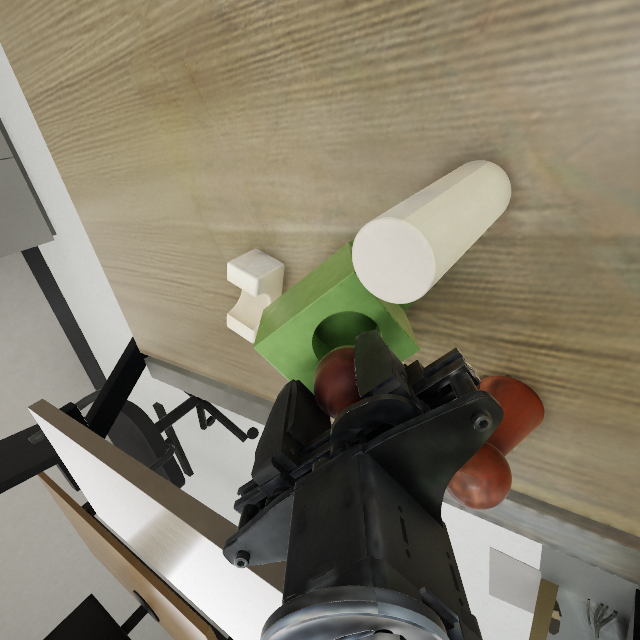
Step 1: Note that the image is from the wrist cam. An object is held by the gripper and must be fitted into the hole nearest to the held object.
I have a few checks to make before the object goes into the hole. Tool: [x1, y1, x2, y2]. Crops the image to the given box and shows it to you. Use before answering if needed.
[300, 290, 460, 450]
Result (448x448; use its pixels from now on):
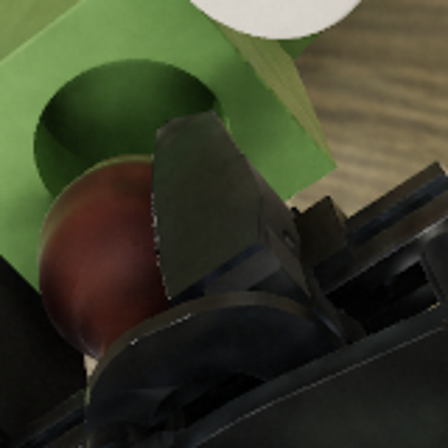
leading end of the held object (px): (136, 219)
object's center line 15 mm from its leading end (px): (137, 267)
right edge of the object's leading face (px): (213, 213)
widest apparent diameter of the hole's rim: 198 px
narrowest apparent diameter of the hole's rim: 168 px
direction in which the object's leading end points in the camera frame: [0.06, -0.40, 0.91]
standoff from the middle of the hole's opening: 1.9 mm
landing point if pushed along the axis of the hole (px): (136, 213)
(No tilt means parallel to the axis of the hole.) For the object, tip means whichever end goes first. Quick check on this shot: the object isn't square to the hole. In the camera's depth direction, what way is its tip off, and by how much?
Away from the camera, 5°
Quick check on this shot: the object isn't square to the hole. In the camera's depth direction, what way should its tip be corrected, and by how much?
Toward the camera, 5°
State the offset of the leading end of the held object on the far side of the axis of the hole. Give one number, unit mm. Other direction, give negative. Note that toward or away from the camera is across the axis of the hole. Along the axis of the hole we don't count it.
13.3
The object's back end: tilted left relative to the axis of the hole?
yes
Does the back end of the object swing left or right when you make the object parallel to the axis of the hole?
right
